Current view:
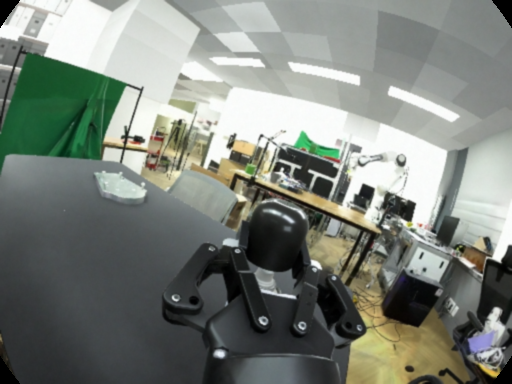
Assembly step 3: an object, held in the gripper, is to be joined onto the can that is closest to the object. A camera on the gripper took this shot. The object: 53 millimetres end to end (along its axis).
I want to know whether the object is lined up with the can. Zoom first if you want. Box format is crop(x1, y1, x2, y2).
crop(220, 180, 350, 310)
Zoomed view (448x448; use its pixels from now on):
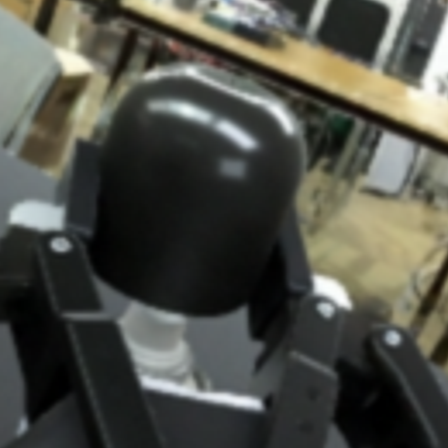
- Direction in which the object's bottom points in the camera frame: [-0.32, 0.92, 0.22]
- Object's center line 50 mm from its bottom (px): (229, 93)
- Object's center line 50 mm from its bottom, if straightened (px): (227, 90)
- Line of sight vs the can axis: 62°
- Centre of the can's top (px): (160, 308)
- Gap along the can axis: 17.4 mm
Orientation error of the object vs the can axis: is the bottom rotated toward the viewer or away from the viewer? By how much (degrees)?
Away, 3°
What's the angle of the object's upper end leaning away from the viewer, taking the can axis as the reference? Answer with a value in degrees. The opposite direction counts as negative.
-3
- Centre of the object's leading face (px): (161, 258)
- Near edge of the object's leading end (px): (140, 303)
